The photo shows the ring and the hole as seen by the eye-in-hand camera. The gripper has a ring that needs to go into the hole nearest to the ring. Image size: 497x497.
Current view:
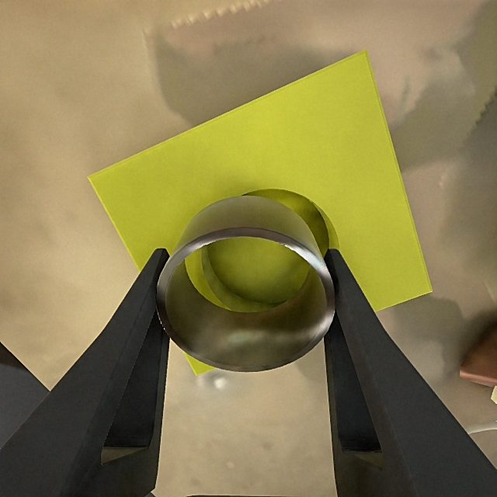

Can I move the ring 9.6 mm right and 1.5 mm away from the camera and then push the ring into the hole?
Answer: Not yet. Swing the ring's back end 11.1 degrees toward the camera, pivoting on its leading end. Then make that move, and push it straight in.

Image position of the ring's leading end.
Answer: [247, 263]

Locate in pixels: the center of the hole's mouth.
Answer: [270, 258]

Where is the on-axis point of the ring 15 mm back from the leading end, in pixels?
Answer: [246, 284]

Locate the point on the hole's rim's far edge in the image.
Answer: [275, 320]

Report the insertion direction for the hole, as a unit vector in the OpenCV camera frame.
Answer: [0.01, -0.27, 0.96]

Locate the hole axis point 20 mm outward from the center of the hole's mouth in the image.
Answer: [274, 275]

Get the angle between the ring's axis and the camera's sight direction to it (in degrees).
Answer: 29.7

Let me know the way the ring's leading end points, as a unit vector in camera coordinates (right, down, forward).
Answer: [0.02, -0.45, 0.89]

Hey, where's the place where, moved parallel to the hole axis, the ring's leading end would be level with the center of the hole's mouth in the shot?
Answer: [247, 257]

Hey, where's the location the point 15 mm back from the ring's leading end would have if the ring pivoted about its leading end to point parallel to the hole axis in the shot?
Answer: [246, 276]

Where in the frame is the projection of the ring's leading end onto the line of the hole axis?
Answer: [271, 264]
